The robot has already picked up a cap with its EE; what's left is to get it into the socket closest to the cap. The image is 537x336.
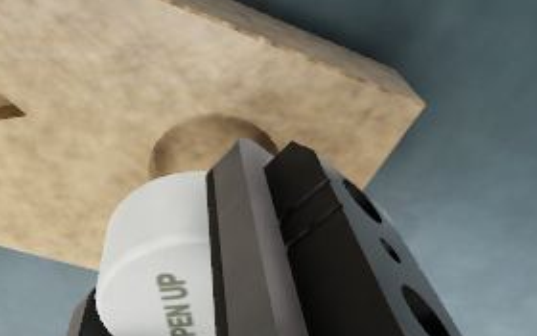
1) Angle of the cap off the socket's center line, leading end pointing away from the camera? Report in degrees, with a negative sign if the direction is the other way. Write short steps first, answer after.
Leading end at (198, 244)
10 mm back along its center line: (199, 290)
If it were straight, that would be at (194, 289)
The difference has a component of 0.7 px away from the camera
At about 4.23 px/mm, that's 0.7 / 4.23 = 0.2 mm
Its tail end leans asin(0.2 / 10) = 1° that way, so its leading end points towards the camera
Answer: -1

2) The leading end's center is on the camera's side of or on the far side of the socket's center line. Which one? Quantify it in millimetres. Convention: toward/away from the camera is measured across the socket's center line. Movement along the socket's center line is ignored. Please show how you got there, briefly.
Leading end at (198, 244), socket at (215, 176)
Gap along the axis ≈ 32.3 mm
Pushed straight in, it lands at (206, 149)
Its miss has a component of 26.1 px towards the camera
Scale that way ≈ 3.54 px/mm
Offset = 26.1 / 3.54 = 7.4 mm
Answer: Camera's side, 7.4 mm

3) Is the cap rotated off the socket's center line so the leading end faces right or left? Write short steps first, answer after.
Leading end at (198, 244)
10 mm back along its center line: (199, 290)
If it were straight, that would be at (194, 289)
The difference has a component of 5.2 px right
At about 6.47 px/mm, that's 5.2 / 6.47 = 0.8 mm
Its tail end leans asin(0.8 / 10) = 5° that way, so its leading end points left
Answer: Left
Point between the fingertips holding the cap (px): (200, 283)
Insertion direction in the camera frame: [0.01, -0.63, 0.77]
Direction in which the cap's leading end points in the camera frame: [-0.07, -0.65, 0.76]
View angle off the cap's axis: 45°
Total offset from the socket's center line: 7.8 mm
